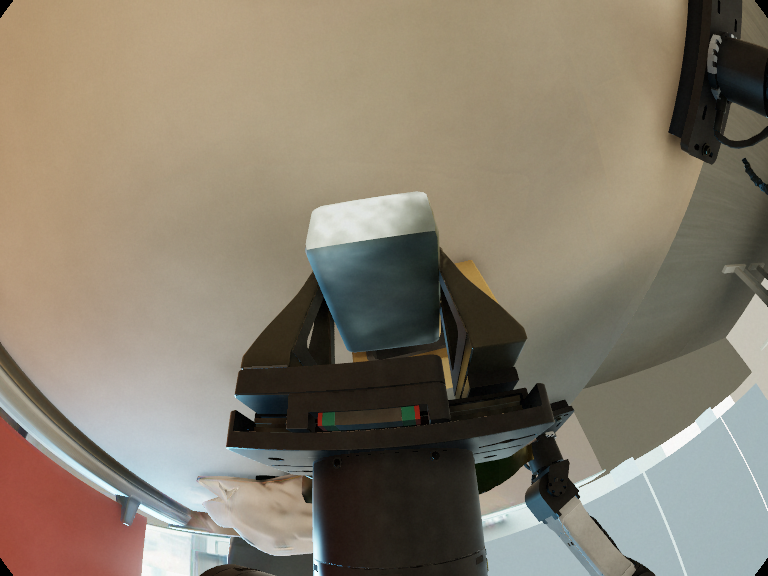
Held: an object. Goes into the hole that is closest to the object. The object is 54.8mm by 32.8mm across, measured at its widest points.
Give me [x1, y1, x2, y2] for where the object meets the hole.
[250, 140, 560, 450]
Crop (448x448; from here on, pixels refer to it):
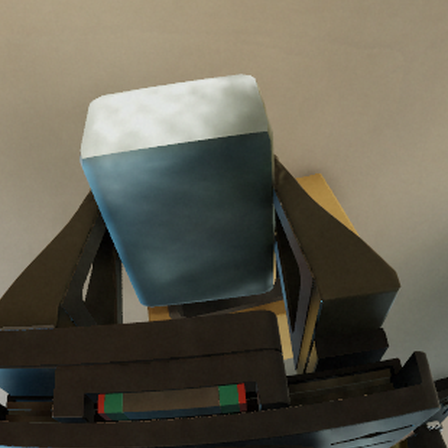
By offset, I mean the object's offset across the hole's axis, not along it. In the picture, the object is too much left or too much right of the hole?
Too much left
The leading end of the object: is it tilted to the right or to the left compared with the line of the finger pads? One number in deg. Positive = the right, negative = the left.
1
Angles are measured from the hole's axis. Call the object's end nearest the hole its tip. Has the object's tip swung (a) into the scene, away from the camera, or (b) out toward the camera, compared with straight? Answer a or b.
a
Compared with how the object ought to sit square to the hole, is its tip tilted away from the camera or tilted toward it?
Away from the camera
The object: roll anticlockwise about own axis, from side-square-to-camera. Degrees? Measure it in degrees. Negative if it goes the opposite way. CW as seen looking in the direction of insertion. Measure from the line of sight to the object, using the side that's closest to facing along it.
-6
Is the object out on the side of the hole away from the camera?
No
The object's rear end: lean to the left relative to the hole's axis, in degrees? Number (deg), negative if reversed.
-1
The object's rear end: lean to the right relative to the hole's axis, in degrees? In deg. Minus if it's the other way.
1
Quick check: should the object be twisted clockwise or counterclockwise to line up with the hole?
counterclockwise
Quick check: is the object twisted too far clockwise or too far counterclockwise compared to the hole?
clockwise
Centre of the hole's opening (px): (234, 276)
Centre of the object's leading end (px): (205, 271)
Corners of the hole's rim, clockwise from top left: (169, 263), (283, 237), (306, 289), (178, 320)
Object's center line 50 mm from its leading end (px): (187, 185)
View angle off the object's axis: 35 degrees
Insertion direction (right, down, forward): [0.17, 0.75, 0.64]
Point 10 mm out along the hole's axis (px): (232, 261)
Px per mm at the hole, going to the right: 2.2
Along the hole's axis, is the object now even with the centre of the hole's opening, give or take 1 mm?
No
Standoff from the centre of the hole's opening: 17 mm
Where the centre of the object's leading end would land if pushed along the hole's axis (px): (211, 297)
